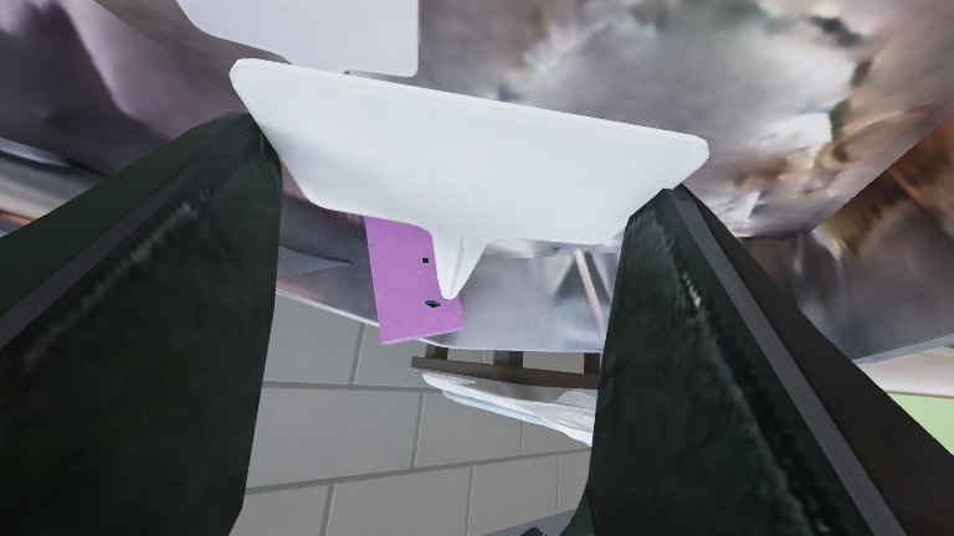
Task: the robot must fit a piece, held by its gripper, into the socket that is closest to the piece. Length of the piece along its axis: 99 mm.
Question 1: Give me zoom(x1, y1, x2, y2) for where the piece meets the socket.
zoom(380, 220, 510, 350)
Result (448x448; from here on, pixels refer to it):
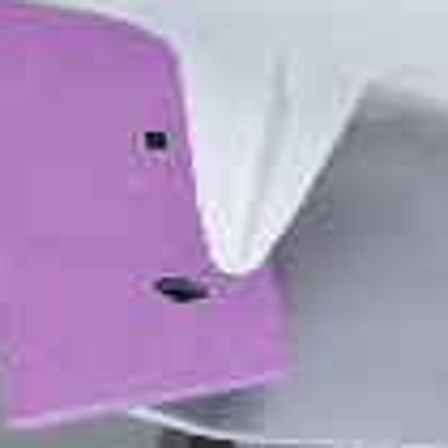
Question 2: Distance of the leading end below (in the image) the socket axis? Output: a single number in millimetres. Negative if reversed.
1.2
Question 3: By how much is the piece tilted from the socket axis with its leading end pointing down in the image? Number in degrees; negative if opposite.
4
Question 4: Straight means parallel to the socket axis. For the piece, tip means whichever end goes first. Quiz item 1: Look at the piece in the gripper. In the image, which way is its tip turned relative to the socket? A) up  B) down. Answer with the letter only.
B
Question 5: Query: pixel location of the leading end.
(233, 269)
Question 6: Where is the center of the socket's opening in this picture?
(182, 288)
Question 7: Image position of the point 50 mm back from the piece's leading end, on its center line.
(266, 107)
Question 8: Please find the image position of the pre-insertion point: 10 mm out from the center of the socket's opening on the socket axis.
(181, 276)
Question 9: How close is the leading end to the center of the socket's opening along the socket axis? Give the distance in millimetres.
Hard to tell from nearly end-on: about 13 to 29 mm. A side view would help.
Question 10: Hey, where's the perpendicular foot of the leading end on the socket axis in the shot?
(180, 257)
